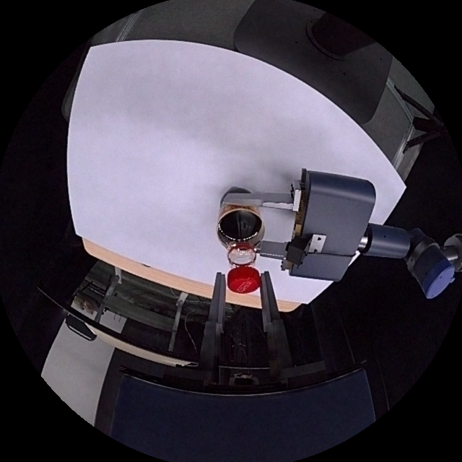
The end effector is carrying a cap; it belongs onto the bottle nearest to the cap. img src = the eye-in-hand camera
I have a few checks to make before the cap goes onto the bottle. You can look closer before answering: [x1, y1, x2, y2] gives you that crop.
[170, 210, 270, 310]
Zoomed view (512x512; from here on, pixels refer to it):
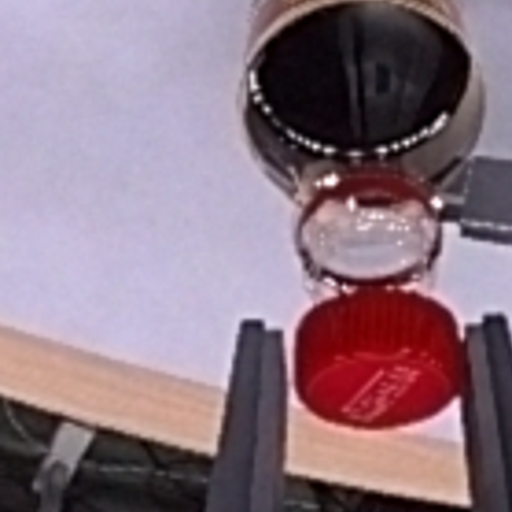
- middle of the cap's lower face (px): x=376, y=335
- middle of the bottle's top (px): x=372, y=286
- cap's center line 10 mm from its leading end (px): x=378, y=382
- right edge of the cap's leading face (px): x=459, y=330
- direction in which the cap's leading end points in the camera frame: [0.02, -0.65, 0.76]
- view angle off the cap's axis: 56 degrees
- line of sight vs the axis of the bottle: 47 degrees
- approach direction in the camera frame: [0.01, -0.57, 0.82]
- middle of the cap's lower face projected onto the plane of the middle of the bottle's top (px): x=373, y=279
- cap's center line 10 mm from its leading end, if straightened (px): x=379, y=379
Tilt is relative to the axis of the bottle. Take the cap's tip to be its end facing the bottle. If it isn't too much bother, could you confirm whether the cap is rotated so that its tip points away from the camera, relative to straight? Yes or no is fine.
No
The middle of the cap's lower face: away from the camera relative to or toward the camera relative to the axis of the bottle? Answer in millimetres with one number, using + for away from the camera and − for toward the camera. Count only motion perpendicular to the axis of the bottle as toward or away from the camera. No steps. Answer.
-1.9
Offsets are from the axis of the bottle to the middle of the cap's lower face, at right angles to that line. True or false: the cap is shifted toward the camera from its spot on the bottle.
True
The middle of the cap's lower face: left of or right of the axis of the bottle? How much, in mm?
0.3 mm right
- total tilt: 6 degrees
